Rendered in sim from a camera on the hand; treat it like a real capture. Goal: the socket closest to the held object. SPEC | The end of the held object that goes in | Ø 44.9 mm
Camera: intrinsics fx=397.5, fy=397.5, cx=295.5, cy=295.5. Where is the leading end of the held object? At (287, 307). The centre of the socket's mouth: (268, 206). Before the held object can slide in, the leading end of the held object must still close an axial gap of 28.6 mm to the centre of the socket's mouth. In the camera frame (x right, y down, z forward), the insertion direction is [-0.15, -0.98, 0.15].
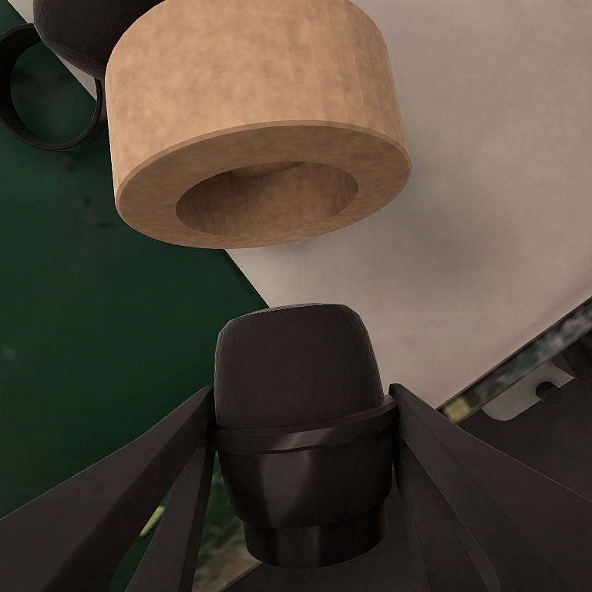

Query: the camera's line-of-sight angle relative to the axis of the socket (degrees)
68°

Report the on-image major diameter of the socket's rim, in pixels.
183 px

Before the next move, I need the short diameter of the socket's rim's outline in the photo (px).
71 px

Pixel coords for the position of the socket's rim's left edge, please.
(179, 219)

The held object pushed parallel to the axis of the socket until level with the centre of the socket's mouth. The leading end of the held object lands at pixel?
(272, 211)

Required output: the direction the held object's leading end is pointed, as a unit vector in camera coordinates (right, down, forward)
[-0.13, -0.98, 0.13]

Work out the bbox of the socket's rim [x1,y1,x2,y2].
[176, 161, 358, 236]

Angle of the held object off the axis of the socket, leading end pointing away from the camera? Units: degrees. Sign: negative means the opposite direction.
-1

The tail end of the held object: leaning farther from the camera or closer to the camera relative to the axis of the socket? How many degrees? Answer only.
Farther, 1°

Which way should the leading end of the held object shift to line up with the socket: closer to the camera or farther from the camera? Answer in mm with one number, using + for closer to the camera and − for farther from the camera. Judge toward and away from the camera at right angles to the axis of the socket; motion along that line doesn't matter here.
+4.1

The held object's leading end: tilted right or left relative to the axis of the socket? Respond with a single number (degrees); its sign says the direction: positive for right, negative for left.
+1

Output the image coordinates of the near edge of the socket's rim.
(261, 163)

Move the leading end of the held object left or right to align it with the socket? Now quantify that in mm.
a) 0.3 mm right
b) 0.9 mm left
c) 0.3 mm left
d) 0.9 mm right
b

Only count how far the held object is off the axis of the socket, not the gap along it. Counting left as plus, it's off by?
-0.9 mm
